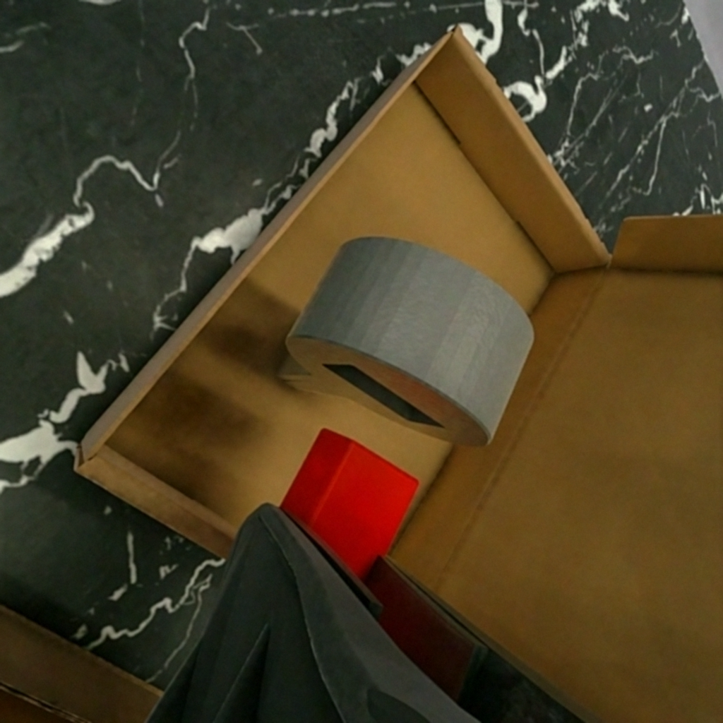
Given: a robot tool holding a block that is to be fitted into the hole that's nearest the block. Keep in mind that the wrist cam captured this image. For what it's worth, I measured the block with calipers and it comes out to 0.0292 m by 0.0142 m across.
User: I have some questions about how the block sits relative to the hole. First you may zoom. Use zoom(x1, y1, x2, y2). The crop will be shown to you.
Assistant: zoom(260, 320, 560, 620)
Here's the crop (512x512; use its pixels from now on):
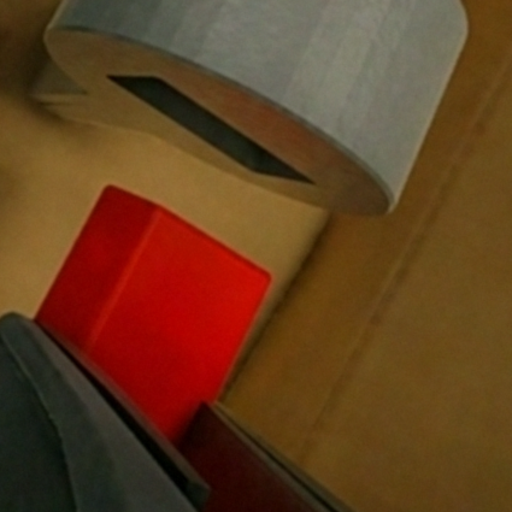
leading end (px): (193, 229)
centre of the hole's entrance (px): (210, 130)
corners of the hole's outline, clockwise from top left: (102, 75), (158, 76), (320, 186), (252, 172)
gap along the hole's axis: 14.1 mm
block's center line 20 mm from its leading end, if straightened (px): (134, 350)
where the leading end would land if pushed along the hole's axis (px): (231, 149)
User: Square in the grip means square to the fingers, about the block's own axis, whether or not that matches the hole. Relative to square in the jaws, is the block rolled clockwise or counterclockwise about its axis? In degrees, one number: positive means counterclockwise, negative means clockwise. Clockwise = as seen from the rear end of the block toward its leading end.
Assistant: -11
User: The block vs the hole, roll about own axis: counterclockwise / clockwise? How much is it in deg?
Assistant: clockwise, 11°
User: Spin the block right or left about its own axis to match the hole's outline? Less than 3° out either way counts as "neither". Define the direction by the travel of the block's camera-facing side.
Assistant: left
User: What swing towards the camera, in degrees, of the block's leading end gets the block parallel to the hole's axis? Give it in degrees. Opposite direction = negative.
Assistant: -1
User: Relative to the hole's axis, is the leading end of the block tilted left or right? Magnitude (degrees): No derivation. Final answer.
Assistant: right, 1°
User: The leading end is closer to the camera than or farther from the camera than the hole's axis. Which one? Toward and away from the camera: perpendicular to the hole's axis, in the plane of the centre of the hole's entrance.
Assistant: farther
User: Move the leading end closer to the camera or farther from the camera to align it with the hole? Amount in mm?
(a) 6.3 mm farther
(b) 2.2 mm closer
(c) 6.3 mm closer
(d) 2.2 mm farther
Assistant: c
